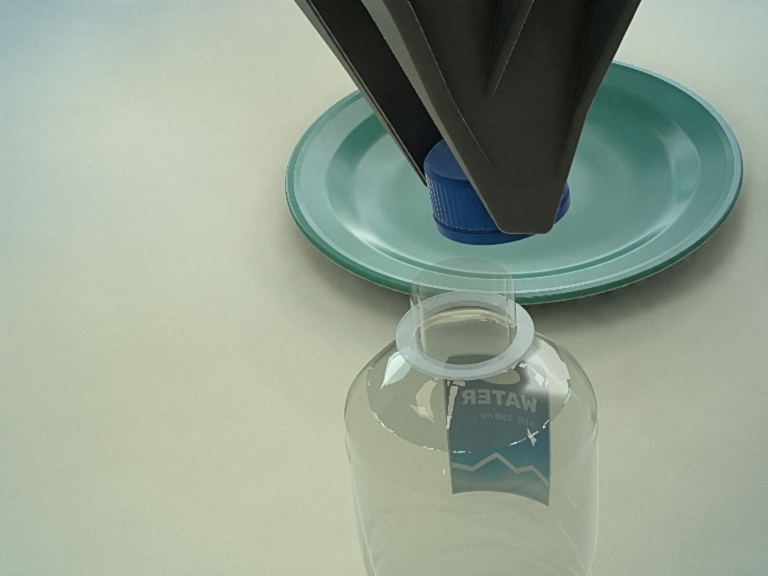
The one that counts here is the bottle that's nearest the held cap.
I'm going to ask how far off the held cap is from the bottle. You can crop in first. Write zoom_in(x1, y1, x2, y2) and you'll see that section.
zoom_in(310, 10, 680, 380)
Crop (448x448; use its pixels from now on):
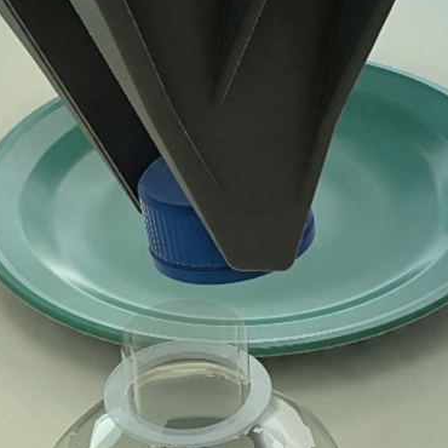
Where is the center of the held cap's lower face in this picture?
x=233, y=243
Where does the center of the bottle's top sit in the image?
x=184, y=337
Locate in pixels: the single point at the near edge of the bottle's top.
x=185, y=377
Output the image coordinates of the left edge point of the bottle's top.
x=119, y=340
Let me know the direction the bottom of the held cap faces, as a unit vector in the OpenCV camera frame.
[0.21, 0.85, 0.49]
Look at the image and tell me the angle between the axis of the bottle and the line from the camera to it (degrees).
53
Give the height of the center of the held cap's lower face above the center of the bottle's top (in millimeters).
19.9
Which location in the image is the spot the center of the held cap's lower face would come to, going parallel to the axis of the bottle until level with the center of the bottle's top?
x=237, y=331
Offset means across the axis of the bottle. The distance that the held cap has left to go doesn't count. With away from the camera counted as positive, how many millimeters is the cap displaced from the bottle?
1.0 mm
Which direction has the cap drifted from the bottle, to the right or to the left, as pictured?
It has drifted to the right.
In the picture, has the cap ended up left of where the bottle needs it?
No
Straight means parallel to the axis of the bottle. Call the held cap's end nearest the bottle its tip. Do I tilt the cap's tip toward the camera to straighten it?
No.
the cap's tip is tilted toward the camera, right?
yes
